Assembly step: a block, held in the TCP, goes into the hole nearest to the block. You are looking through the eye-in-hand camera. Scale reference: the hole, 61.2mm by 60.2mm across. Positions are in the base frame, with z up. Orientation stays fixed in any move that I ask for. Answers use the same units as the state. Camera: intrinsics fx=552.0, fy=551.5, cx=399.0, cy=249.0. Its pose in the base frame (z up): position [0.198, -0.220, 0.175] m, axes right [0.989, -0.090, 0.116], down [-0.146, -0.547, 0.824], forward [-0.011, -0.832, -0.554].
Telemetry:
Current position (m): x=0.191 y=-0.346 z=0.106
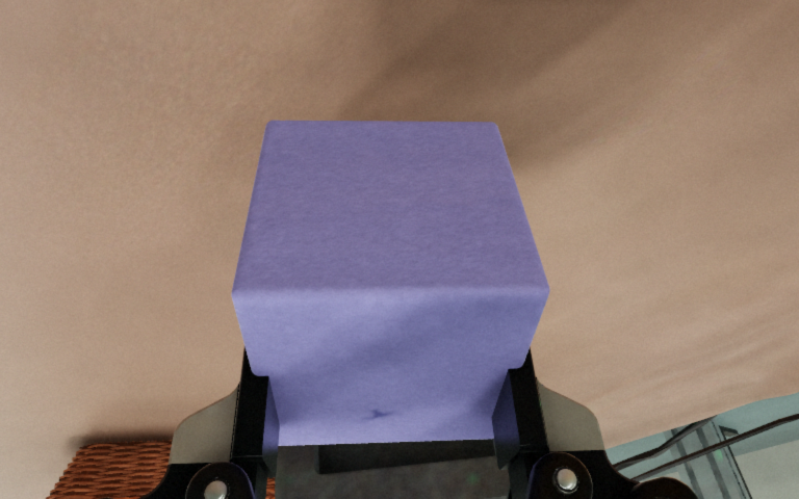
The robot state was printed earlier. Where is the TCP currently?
x=0.191 y=-0.346 z=0.106
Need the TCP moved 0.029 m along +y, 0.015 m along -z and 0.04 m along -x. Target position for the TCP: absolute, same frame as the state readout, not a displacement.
x=0.151 y=-0.317 z=0.091
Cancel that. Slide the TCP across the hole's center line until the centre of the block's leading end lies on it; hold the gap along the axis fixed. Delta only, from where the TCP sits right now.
x=0.008 y=-0.001 z=-0.002
